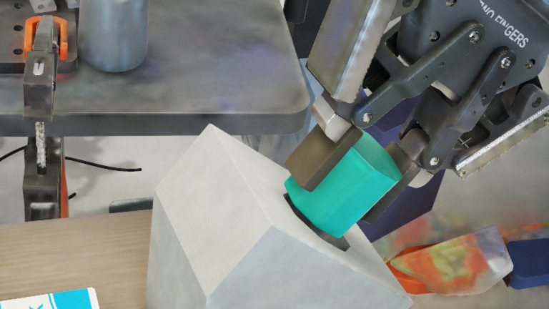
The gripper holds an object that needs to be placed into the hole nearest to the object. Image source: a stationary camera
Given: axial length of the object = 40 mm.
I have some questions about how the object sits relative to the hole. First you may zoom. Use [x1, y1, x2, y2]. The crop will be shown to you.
[200, 90, 400, 290]
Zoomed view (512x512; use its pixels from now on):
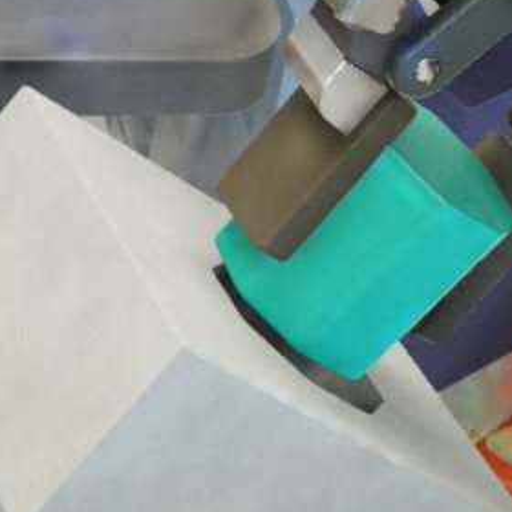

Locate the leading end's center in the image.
[293, 302]

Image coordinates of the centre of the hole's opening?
[299, 335]

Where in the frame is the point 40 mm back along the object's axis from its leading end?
[440, 153]

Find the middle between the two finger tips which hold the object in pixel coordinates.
[323, 274]

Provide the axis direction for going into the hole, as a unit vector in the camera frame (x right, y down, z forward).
[-0.64, 0.74, 0.21]

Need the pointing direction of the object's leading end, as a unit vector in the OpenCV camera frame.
[-0.65, 0.69, 0.31]

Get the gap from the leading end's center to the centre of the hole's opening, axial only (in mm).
3.8 mm

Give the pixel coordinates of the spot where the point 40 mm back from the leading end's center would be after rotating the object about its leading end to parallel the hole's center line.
[435, 143]

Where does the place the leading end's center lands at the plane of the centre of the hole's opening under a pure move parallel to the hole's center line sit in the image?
[280, 316]

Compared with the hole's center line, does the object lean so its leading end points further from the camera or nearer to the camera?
Further

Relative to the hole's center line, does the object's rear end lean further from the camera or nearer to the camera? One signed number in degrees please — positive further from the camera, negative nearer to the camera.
-6

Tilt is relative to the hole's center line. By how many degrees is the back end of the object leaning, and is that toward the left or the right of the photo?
3°, toward the right.

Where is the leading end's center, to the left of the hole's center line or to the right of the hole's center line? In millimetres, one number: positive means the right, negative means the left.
-5.0
